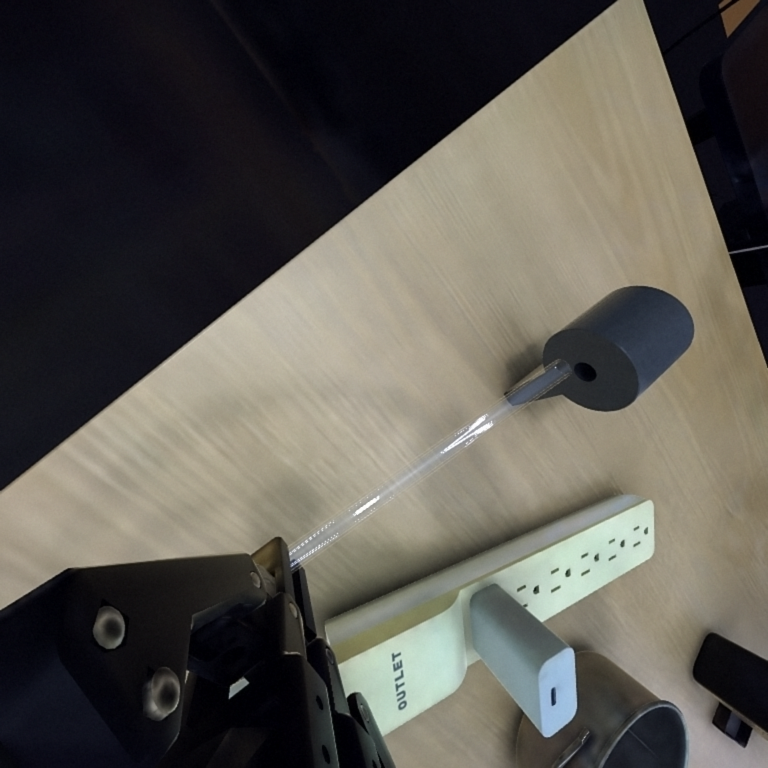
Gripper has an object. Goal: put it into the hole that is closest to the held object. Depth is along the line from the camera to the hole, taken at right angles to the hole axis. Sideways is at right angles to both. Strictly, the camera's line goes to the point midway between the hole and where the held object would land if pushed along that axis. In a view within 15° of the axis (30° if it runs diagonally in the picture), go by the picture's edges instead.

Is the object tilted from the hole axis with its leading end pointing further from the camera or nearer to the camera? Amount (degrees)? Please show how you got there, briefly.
If it were straight, the object would be seen about 47° from end-on
It's seen about 54° from end-on
Its tail end leans 54 - 47 = 7° further from the camera, so its leading end points nearer to the camera
Final answer: 7 degrees nearer
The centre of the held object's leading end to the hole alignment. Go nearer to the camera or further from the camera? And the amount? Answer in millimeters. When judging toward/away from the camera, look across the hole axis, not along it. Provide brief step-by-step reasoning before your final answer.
Leading end at (563, 367), hole at (584, 372)
Gap along the axis ≈ 5.0 mm
Pushed straight in, it lands at (569, 362)
Its miss has a component of 3.0 px further from the camera
Scale that way ≈ 1.58 px/mm
Offset = 3.0 / 1.58 = 1.9 mm
Final answer: 1.9 mm nearer
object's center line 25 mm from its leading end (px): (525, 394)
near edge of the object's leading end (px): (567, 363)
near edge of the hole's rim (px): (592, 366)
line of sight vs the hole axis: 46 degrees
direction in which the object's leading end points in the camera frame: [0.83, -0.52, 0.20]
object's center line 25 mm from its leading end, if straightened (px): (529, 394)
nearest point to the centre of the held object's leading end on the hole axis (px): (578, 377)
